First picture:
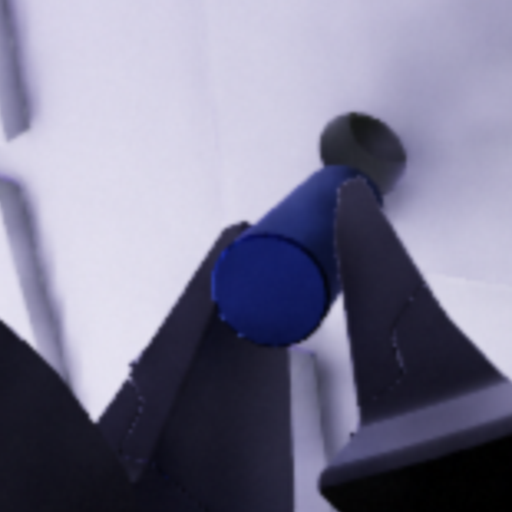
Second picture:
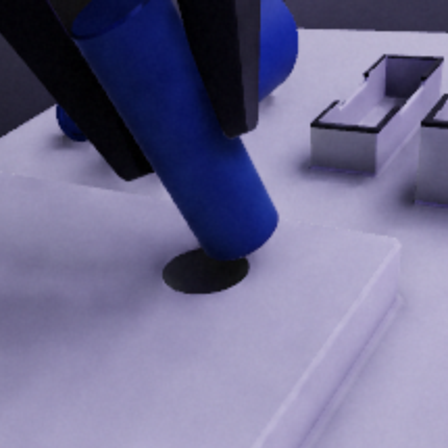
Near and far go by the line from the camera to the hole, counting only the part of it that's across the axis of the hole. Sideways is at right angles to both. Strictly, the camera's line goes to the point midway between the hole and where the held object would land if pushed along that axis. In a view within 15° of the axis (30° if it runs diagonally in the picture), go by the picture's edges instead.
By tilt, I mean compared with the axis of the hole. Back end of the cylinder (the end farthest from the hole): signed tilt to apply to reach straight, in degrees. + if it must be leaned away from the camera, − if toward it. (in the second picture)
9°

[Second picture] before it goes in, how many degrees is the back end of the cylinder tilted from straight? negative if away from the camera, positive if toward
+9°

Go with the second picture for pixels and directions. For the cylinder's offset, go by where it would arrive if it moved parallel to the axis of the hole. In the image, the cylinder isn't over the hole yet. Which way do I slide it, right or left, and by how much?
Left, 7.6 mm

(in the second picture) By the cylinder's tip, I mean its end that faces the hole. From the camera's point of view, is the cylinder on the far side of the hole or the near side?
The far side

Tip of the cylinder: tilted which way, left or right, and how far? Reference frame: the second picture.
20° to the right
